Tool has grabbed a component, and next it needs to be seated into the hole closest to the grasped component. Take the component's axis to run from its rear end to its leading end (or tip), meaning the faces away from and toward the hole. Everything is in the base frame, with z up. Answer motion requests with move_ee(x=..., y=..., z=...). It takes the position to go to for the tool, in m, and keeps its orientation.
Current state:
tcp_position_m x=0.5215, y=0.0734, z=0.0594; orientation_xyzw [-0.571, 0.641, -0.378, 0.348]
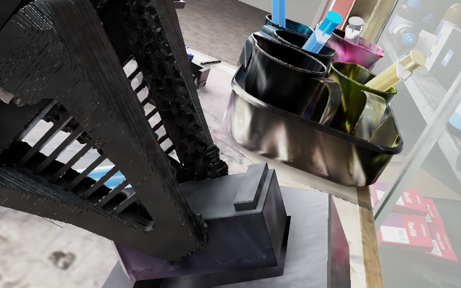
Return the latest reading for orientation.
[-0.571, 0.641, -0.378, 0.348]
